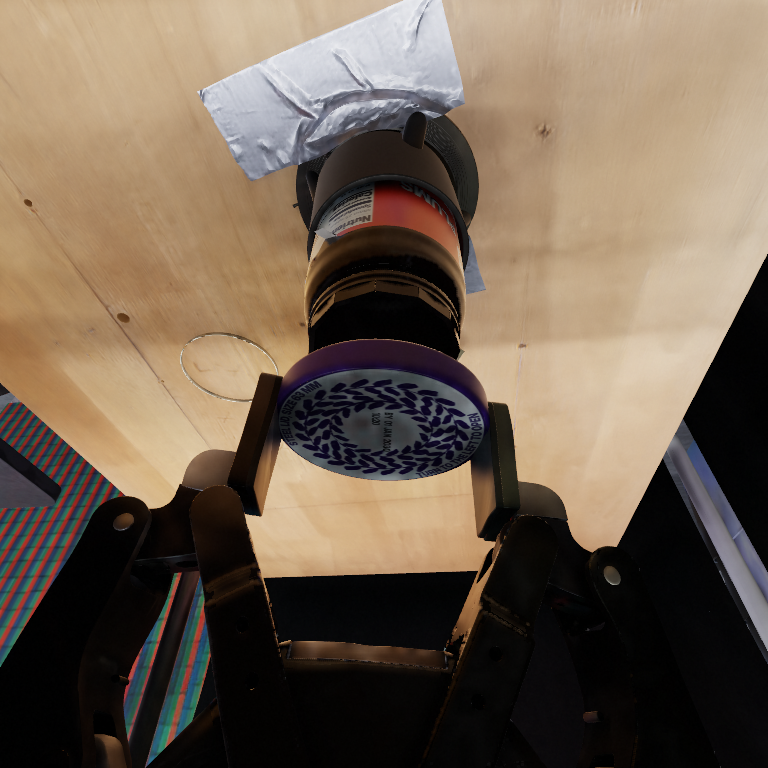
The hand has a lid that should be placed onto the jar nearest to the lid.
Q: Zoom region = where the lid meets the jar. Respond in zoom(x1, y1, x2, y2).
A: zoom(140, 190, 510, 560)
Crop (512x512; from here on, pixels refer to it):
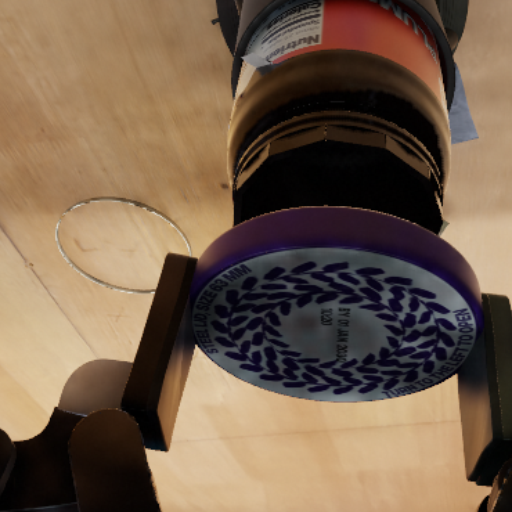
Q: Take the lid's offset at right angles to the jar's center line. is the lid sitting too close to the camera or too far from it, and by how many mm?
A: too close to the camera, 10.0 mm
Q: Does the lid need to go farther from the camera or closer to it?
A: Farther from the camera, by 10.0 mm.
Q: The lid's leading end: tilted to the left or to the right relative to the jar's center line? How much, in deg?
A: right, 2 degrees
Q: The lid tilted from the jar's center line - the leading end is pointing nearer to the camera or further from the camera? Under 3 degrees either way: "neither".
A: nearer
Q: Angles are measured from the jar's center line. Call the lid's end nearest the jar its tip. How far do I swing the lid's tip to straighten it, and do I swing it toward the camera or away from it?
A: 6°, away from the camera
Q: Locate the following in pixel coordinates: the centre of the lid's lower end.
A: (335, 301)
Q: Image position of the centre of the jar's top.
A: (337, 226)
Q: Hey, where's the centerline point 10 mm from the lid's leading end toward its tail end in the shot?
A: (333, 338)
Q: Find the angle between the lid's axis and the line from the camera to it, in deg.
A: 56 degrees
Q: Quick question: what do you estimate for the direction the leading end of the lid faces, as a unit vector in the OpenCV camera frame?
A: [0.06, -0.79, 0.60]
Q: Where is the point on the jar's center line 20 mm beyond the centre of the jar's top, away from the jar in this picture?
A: (335, 279)
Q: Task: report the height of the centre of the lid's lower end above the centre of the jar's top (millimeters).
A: 35.8 mm
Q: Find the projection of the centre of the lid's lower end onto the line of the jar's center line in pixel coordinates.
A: (333, 327)
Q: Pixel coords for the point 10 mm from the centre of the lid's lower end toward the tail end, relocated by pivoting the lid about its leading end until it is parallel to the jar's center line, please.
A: (334, 336)
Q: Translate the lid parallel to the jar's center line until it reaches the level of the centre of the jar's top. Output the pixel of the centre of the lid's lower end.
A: (338, 199)
